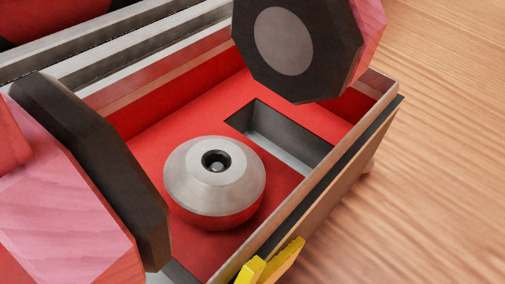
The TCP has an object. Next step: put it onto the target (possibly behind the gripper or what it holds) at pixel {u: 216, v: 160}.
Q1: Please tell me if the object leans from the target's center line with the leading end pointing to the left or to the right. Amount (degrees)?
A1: 1° right
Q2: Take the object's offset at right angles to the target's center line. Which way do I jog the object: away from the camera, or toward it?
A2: away
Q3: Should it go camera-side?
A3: No.
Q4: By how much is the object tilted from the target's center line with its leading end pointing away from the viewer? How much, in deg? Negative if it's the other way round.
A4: 4
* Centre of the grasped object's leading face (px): (207, 146)
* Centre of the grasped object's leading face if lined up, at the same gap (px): (219, 122)
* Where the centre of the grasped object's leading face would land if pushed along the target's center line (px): (205, 184)
